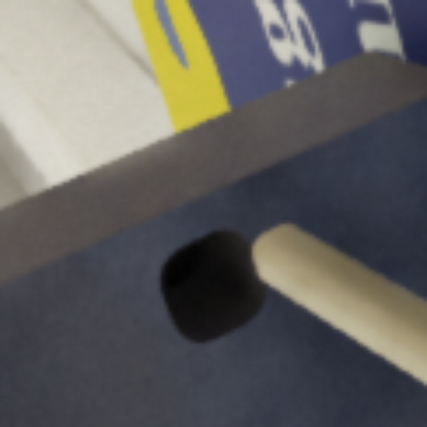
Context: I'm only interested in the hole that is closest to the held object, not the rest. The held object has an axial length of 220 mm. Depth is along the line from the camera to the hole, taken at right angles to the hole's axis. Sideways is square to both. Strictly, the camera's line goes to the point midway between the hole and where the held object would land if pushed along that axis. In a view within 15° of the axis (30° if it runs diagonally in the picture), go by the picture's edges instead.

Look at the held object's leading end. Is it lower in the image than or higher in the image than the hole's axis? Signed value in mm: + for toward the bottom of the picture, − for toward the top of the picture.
-5.8

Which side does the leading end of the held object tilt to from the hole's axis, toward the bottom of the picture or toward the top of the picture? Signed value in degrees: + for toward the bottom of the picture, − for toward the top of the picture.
-1

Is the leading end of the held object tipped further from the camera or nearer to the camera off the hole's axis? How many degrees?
6° nearer

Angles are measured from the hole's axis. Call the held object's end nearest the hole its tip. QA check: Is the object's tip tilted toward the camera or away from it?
The tip is tilted 6° toward the camera.

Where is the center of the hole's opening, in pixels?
(213, 286)

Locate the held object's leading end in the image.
(278, 252)

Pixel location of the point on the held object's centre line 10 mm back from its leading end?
(332, 285)

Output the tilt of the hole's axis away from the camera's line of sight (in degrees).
26

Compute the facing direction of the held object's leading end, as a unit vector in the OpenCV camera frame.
[-0.43, -0.19, 0.88]

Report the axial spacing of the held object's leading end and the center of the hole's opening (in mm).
8.2

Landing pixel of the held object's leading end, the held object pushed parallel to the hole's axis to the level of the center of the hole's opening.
(243, 233)

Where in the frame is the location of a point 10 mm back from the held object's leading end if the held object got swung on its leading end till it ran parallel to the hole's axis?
(325, 278)

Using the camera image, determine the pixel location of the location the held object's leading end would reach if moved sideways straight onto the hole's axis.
(247, 307)
